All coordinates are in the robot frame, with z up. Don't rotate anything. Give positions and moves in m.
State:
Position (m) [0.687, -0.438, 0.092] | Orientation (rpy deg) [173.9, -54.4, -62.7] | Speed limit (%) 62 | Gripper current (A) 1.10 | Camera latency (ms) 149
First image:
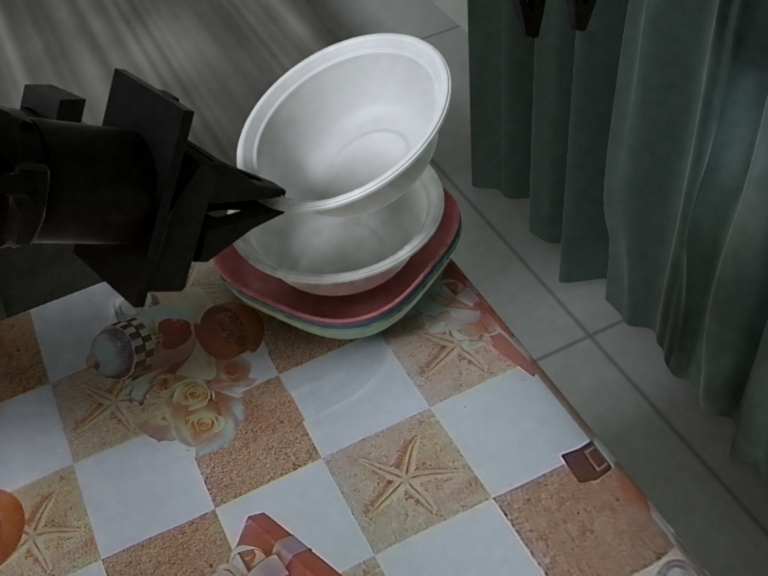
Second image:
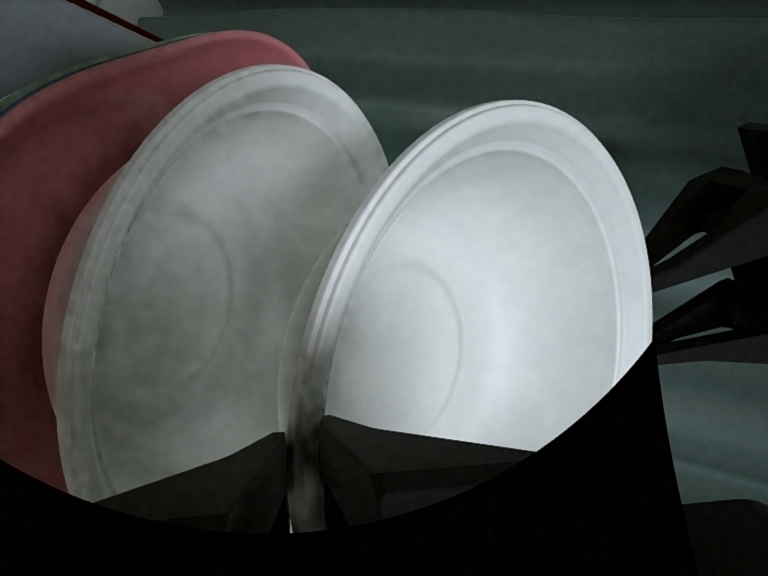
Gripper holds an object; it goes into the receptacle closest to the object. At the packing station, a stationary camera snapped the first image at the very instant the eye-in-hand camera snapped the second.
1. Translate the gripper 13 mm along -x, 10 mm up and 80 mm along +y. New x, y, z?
[0.674, -0.358, 0.102]

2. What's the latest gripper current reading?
1.10 A
